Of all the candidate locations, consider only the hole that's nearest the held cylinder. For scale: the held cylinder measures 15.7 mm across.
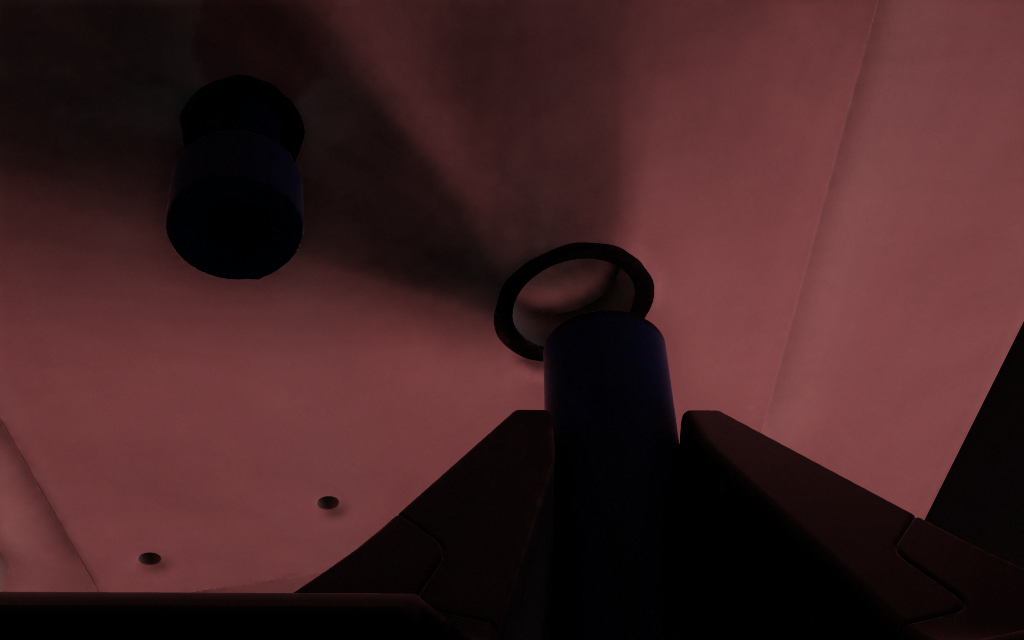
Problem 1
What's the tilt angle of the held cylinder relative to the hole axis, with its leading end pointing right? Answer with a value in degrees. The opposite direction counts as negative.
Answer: 11
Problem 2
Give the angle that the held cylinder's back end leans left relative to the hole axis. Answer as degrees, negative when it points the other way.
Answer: 11
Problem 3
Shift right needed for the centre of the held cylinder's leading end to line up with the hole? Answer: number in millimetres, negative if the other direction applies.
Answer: -2
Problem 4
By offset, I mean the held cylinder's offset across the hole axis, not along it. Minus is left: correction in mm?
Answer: -2 mm
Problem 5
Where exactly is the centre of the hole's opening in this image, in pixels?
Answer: [574, 307]
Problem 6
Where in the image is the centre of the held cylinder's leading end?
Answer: [604, 349]
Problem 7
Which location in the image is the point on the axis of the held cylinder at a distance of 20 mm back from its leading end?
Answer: [614, 479]
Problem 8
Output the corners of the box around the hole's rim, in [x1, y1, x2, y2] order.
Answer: [512, 258, 636, 351]
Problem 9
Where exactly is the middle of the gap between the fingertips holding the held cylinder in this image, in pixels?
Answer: [602, 455]
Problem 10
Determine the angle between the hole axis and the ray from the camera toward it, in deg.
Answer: 45
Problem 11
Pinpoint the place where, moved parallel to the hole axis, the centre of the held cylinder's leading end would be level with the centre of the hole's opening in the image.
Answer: [588, 304]
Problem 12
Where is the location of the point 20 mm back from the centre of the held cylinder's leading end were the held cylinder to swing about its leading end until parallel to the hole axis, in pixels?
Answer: [645, 472]
